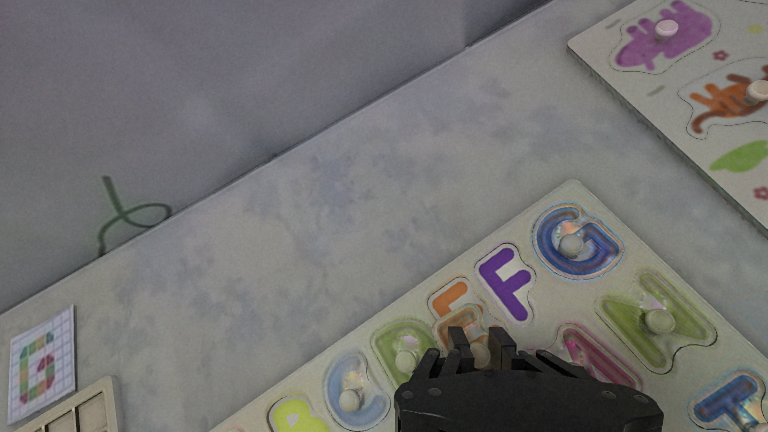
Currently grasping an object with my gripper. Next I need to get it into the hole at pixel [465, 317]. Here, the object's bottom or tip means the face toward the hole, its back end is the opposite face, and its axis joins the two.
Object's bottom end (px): [473, 349]
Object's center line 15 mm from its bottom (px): [480, 347]
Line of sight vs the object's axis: 13°

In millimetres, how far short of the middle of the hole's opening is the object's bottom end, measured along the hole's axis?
Hard to tell when looking along the axis: probably 4 to 27 mm. A look from the side would settle it.
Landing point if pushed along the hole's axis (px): [474, 349]
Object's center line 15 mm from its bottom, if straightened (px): [472, 350]

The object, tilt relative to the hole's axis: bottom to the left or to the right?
Left

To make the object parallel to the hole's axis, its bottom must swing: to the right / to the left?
Right

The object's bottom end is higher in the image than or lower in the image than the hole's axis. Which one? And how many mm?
Lower, 18.1 mm

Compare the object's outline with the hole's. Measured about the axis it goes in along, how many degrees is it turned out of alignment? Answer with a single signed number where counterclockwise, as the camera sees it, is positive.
-4 degrees

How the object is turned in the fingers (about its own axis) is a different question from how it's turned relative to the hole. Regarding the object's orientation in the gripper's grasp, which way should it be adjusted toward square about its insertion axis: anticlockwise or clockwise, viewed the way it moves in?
Clockwise

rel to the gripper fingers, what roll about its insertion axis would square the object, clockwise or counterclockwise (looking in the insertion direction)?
clockwise

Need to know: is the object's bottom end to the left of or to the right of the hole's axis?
Right

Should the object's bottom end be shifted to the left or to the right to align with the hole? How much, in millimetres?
Left, 3.7 mm
